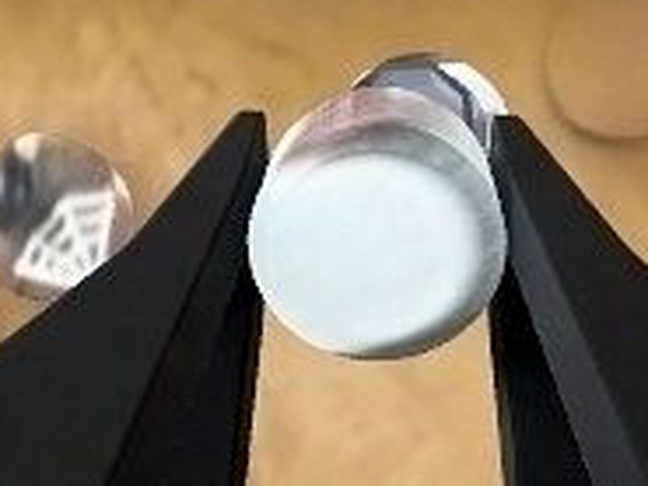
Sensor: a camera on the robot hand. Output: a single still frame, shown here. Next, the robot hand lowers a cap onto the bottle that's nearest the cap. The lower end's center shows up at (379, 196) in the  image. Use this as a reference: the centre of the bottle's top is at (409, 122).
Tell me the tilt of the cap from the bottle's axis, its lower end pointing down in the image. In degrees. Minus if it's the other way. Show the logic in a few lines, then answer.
Lower end at (379, 196)
20 mm back along its center line: (376, 253)
If it were straight, that would be at (356, 186)
The difference has a component of 67.1 px down in the image
At about 9.95 px/mm, that's 67.1 / 9.95 = 6.7 mm
Its tail end leans asin(6.7 / 20) = 20° that way, so its lower end points up in the image
Answer: -20
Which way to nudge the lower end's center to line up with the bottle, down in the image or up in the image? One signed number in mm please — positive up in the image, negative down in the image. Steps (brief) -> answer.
Lower end at (379, 196), bottle at (409, 122)
Gap along the axis ≈ 38.1 mm
Pushed straight on, it lands at (406, 208)
Its miss has a component of 85.7 px down in the image
Scale that way ≈ 6.17 px/mm
Offset = 85.7 / 6.17 = 13.9 mm
Answer: 13.9
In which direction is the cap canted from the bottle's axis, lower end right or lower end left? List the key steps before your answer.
Lower end at (379, 196)
20 mm back along its center line: (376, 253)
If it were straight, that would be at (356, 186)
The difference has a component of 19.3 px right
At about 10.08 px/mm, that's 19.3 / 10.08 = 1.9 mm
Its tail end leans asin(1.9 / 20) = 5° that way, so its lower end points left
Answer: left
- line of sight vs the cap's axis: 17 degrees
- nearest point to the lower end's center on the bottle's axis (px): (383, 82)
